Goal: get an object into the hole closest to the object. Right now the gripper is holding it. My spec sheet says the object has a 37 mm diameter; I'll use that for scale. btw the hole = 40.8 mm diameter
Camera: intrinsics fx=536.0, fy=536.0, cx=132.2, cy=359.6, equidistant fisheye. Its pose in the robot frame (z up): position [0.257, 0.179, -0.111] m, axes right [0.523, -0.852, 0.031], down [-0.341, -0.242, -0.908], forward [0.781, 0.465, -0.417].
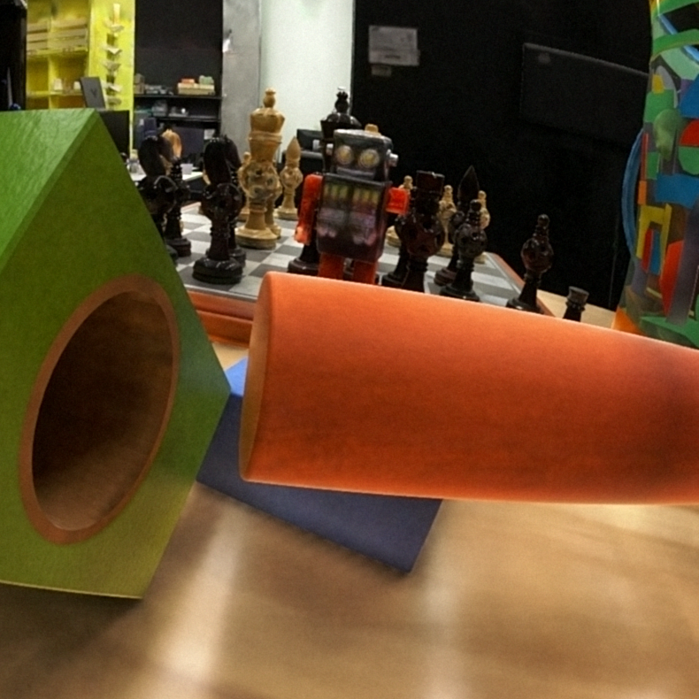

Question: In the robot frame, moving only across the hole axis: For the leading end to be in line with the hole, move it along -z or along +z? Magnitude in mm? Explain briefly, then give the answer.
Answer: Move toward the bottom of the picture ≈ 13.1 mm, along [-0.50, 0.00, -0.86]
Move to the far side ≈ -14.6 mm, along [0.86, 0.00, -0.50]
z: 13.1 × -0.86 + -14.6 × -0.5 = -4.0 mm
Final answer: 4.0 mm -z
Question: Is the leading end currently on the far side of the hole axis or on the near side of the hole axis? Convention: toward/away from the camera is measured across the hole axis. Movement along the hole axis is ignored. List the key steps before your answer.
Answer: Leading end at [253, 375], hole at [114, 414]
Gap along the axis ≈ 16.5 mm
Pushed straight in, it lands at [170, 353]
Its miss has a component of 36.4 px to the far side
Scale that way ≈ 2.49 px/mm
Offset = 36.4 / 2.49 = 14.6 mm
Final answer: far side
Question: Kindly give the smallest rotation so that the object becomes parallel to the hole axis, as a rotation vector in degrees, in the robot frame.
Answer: [-1, 0, -22]
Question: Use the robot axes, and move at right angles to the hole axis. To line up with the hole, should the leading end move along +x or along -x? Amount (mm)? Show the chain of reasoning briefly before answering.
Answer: Move toward the bottom of the picture ≈ 13.1 mm, along [-0.50, 0.00, -0.86]
Move to the far side ≈ -14.6 mm, along [0.86, 0.00, -0.50]
x: 13.1 × -0.5 + -14.6 × 0.86 = -19.1 mm
Final answer: 19.1 mm -x
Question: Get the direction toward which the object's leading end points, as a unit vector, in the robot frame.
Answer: [-0.37, 0.93, 0.02]
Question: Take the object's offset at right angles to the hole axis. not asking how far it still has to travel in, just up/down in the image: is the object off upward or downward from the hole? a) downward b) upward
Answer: b
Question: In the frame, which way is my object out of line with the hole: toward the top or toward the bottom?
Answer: top
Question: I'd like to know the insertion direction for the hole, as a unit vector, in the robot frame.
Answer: [0.00, 1.00, 0.00]
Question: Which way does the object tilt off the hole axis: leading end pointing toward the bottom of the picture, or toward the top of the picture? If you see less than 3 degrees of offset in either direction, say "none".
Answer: down
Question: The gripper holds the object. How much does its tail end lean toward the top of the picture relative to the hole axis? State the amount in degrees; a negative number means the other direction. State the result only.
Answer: +10
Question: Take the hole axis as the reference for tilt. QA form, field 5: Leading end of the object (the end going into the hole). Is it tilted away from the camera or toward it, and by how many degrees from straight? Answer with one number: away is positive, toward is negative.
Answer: -20°
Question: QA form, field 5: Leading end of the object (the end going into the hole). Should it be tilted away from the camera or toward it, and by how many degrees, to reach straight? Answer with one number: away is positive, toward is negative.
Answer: 20°
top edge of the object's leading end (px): [263, 273]
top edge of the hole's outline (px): [150, 295]
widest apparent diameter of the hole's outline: 250 px
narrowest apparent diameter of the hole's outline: 122 px
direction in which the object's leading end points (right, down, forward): [-0.98, -0.12, 0.13]
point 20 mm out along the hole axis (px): [227, 453]
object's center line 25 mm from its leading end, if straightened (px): [390, 413]
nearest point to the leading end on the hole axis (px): [206, 445]
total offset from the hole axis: 19.6 mm
